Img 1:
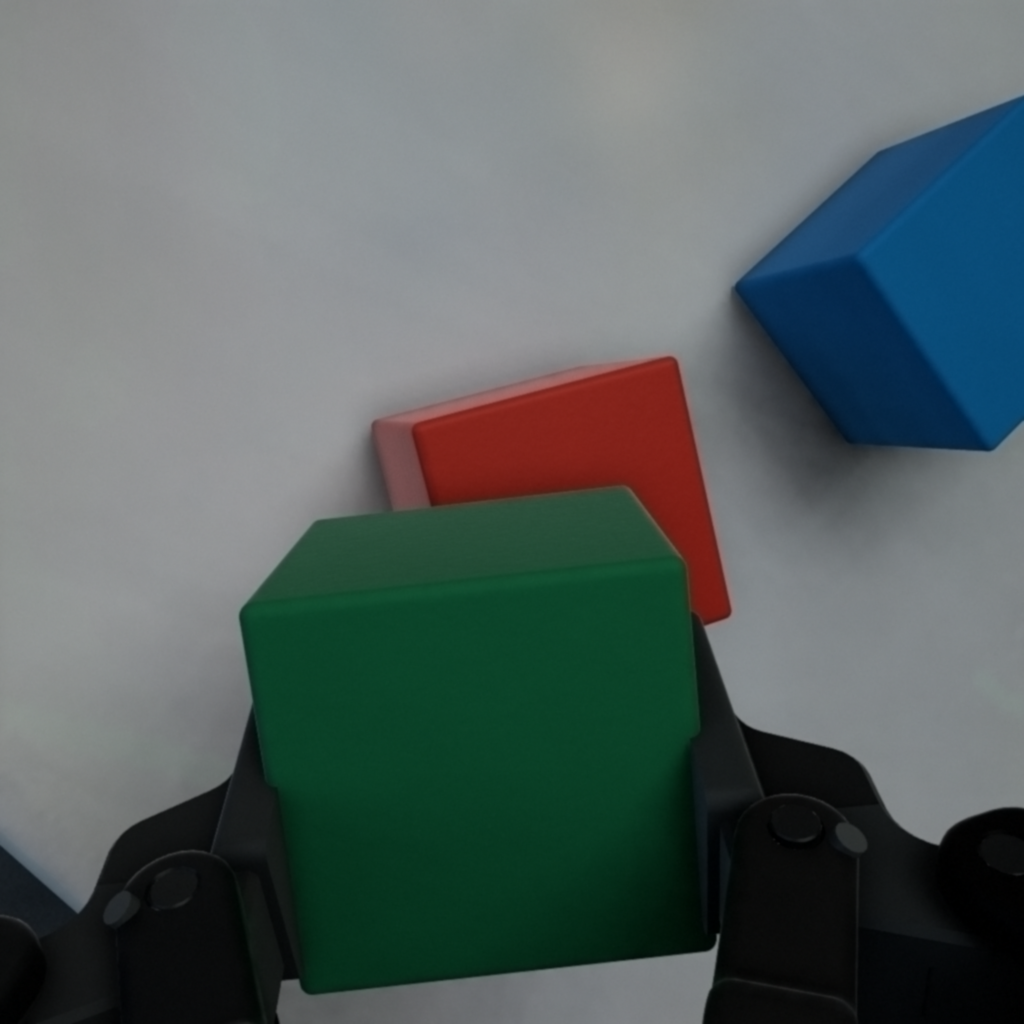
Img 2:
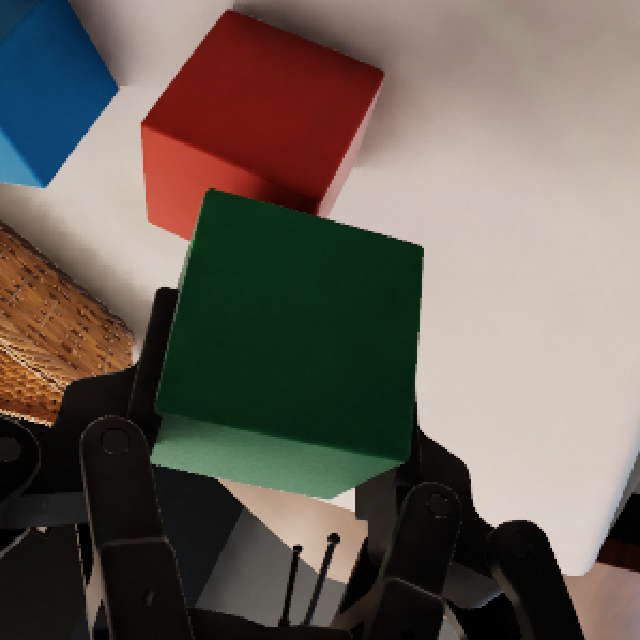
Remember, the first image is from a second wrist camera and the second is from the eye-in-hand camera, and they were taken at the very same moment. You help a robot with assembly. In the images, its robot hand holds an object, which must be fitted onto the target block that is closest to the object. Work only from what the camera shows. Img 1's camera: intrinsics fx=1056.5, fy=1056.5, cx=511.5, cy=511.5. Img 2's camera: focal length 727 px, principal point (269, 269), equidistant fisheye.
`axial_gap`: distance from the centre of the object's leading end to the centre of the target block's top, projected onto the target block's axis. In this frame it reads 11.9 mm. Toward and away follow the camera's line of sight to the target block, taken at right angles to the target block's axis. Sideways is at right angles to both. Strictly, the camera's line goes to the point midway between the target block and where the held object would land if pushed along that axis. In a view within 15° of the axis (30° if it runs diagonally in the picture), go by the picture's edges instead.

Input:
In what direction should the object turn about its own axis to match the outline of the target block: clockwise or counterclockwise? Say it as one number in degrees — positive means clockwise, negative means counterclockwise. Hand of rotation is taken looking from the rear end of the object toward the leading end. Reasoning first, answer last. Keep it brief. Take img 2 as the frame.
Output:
Across its leading end, its midline runs from (190, 239) to (385, 289)
Matched to the target block, that would run from (189, 245) to (389, 284)
So it's rolled about 7° clockwise
So: -7
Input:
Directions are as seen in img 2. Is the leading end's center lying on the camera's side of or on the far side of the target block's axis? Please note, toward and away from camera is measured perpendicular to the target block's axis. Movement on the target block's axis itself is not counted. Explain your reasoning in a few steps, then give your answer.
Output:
Img 2: leading end at (290, 264), target block at (221, 213)
Img 1: leading end at (488, 649), target block at (582, 526)
Let g be the gap along the axis, d the offset away from img 2's camera, and s the offset to the right in img 2
s ≈ 21.8 mm
In img 2 it looks 2.1 mm out along the axis: 0.88 g + 0.48 d - 0.03 s = 2.1
In img 1 it looks 23.4 mm across the axis (down is positive): -0.92 d + 0.4 s = 23.4
Solving: g = 11.8 mm, d = -16.0 mm
So: Camera's side
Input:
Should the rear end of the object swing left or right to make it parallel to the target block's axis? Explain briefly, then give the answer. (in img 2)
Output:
Leading end at (290, 264)
30 mm back along its center line: (272, 379)
If it were straight, that would be at (237, 369)
The difference has a component of 35.0 px right
At about 4.42 px/mm, that's 35.0 / 4.42 = 7.9 mm
Its rear end leans asin(7.9 / 30) = 15° that way, so its leading end points left
So: Left
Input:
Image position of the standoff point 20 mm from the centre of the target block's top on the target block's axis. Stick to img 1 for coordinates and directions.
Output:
(626, 540)
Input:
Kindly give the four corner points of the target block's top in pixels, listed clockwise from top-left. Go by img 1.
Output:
(410, 424), (679, 352), (737, 618), (483, 703)
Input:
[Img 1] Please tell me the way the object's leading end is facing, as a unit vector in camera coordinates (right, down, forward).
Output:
[-0.02, -0.19, 0.98]
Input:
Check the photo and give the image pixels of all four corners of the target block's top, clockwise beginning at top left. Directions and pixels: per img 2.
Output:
(137, 122), (320, 202), (292, 291), (144, 223)
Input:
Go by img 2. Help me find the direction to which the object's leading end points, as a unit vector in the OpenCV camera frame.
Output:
[0.15, -0.86, 0.48]
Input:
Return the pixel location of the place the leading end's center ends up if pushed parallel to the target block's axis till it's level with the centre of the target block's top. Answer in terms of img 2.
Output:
(309, 227)
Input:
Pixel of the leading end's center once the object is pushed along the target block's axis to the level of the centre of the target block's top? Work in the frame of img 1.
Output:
(470, 634)
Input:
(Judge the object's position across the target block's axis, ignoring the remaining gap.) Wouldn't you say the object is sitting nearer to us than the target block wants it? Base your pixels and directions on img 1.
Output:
Yes
